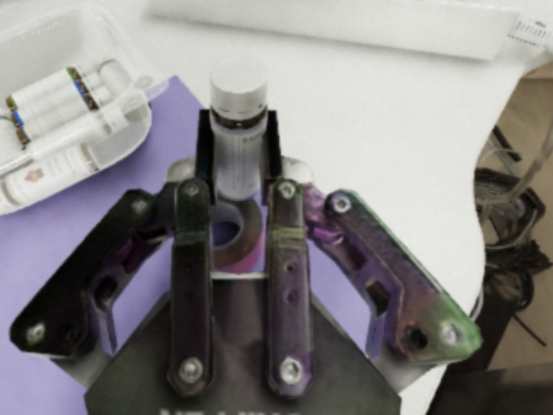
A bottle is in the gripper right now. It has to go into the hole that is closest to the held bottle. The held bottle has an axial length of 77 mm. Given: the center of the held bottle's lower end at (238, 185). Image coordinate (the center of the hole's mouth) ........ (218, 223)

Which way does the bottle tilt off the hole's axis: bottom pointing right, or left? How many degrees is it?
left, 6.3°
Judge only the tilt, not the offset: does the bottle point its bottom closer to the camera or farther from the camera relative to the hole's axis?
farther
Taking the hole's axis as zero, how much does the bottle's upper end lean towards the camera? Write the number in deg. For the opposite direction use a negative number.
1.7
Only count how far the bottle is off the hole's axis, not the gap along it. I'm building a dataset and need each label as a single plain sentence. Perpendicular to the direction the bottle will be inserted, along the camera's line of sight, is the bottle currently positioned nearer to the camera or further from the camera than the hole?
It is positioned further from the camera.
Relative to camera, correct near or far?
Near
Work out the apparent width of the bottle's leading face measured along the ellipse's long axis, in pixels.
42 px
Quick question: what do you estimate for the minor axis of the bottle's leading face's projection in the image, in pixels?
36 px
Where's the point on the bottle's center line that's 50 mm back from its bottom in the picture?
(238, 123)
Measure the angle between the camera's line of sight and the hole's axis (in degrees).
27.3°
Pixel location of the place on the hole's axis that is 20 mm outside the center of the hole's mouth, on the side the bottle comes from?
(211, 207)
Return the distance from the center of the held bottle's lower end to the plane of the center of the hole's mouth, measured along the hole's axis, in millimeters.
16.9 mm
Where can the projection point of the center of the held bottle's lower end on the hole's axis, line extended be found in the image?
(212, 210)
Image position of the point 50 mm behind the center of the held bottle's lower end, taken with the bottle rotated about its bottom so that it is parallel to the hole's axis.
(225, 123)
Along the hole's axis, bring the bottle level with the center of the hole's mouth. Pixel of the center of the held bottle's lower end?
(241, 200)
